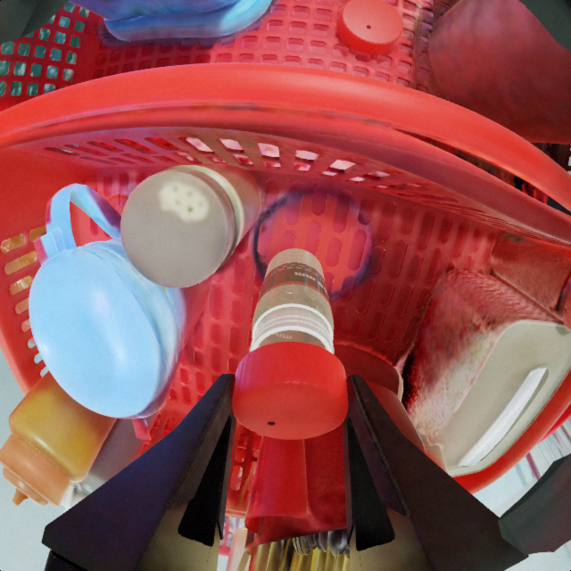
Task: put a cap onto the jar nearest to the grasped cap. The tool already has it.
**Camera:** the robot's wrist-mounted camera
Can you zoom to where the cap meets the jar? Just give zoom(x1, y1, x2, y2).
zoom(210, 300, 380, 470)
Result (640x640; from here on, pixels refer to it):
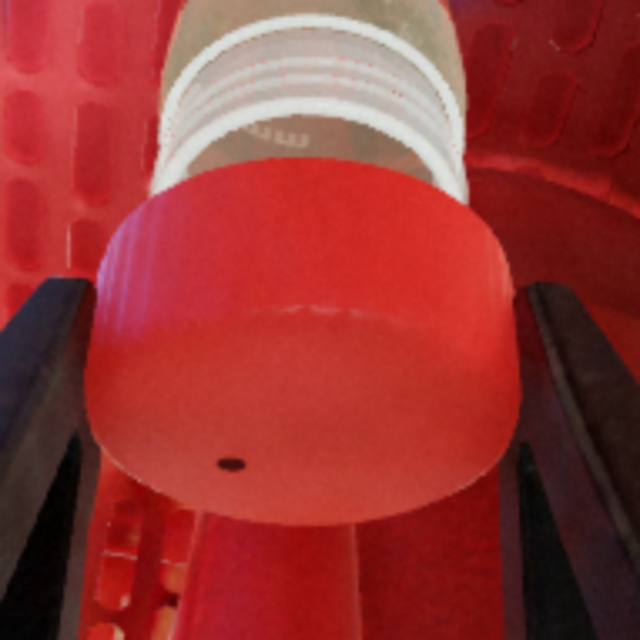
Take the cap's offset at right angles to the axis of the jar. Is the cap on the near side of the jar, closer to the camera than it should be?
No
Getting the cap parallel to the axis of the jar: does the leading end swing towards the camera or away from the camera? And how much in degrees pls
away, 9 degrees
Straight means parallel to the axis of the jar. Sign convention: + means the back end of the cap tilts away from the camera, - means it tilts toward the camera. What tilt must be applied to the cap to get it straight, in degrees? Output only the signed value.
-9
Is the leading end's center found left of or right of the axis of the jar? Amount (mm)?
0 mm
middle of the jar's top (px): (308, 233)
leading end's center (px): (305, 301)
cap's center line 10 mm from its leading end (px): (303, 380)
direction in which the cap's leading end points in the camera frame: [0.03, -0.54, 0.84]
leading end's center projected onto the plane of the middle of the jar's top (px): (307, 249)
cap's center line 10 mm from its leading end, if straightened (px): (302, 370)
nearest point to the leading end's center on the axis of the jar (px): (306, 285)
